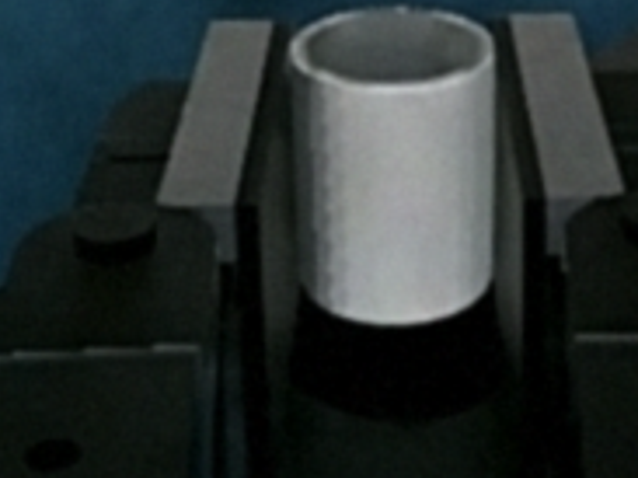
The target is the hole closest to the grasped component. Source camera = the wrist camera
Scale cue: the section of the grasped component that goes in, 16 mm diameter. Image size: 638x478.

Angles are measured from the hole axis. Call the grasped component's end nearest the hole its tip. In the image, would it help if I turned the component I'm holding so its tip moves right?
No
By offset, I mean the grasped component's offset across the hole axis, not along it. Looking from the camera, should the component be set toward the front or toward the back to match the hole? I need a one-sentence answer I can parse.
It should be set toward the front.
